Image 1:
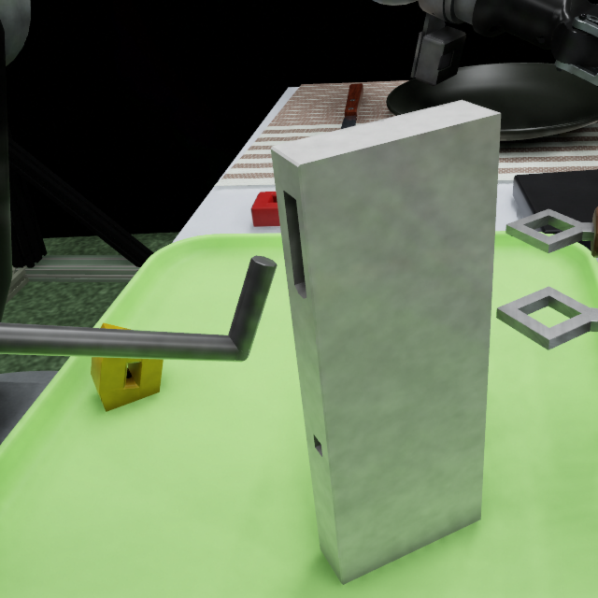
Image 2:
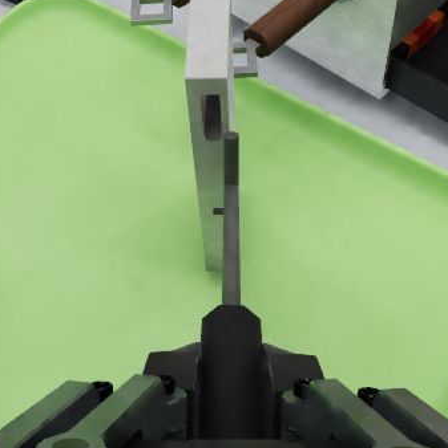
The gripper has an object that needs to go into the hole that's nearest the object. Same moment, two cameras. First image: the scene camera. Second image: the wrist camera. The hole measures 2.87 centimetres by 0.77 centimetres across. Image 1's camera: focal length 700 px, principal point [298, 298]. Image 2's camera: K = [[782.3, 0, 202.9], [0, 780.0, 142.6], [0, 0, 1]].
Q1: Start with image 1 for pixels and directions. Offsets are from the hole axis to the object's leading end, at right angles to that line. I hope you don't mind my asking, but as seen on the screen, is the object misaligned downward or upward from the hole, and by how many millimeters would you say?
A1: Downward, 12.7 mm
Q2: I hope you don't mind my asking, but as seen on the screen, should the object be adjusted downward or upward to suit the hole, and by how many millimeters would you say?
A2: Upward, 12.7 mm
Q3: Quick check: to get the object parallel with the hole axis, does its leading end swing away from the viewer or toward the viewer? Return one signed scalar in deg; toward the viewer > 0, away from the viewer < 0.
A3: 14.6
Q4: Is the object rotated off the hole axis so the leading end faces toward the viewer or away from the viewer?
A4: away
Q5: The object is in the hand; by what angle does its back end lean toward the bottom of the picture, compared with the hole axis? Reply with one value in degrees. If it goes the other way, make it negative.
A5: -20.1
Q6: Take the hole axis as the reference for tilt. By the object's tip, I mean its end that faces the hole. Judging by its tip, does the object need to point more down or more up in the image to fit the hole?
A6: up
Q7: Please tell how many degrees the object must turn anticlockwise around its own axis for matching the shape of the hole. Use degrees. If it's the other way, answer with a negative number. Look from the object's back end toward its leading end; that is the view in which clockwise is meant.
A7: 1.4
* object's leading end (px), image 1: [260, 312]
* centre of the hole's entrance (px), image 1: [295, 247]
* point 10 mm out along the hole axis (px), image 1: [259, 258]
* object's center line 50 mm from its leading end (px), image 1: [47, 295]
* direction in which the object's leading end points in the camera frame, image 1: [0.85, 0.08, 0.52]
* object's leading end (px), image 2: [231, 161]
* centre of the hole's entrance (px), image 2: [211, 118]
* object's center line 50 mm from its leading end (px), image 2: [231, 227]
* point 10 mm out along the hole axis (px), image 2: [210, 137]
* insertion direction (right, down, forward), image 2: [0.04, -0.77, 0.63]
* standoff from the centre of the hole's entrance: 14.3 mm
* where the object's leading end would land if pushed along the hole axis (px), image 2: [232, 134]
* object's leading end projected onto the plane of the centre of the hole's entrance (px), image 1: [312, 295]
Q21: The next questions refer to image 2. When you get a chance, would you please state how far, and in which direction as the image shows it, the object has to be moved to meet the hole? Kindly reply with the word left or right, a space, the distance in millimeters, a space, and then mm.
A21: left 8.6 mm
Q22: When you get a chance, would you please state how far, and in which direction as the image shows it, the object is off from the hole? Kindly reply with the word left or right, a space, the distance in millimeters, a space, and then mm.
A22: right 8.6 mm
